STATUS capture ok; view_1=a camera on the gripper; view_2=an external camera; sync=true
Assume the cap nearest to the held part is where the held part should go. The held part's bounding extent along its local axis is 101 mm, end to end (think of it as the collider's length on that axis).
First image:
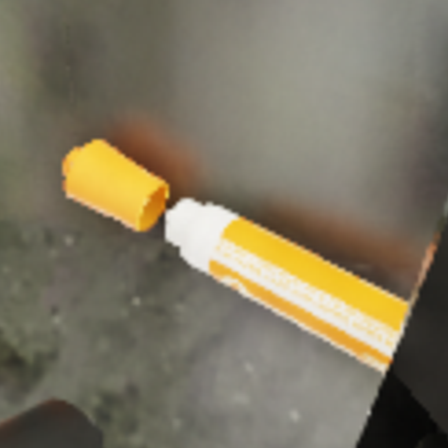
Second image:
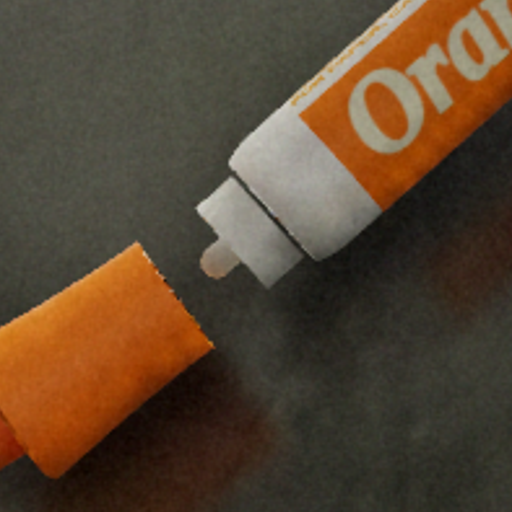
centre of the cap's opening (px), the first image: (153, 207)
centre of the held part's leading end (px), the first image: (166, 213)
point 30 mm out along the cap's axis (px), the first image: (247, 261)
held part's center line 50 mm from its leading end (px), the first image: (330, 301)
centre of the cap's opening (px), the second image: (175, 294)
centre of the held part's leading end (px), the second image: (205, 272)
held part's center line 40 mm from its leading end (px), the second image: (465, 40)
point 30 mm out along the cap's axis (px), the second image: (387, 141)
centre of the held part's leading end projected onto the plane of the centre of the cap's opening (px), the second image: (175, 294)
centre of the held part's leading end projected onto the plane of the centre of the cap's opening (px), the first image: (153, 206)
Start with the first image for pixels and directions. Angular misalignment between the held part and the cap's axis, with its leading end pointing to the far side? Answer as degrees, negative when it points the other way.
+6
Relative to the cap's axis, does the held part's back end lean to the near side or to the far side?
near side
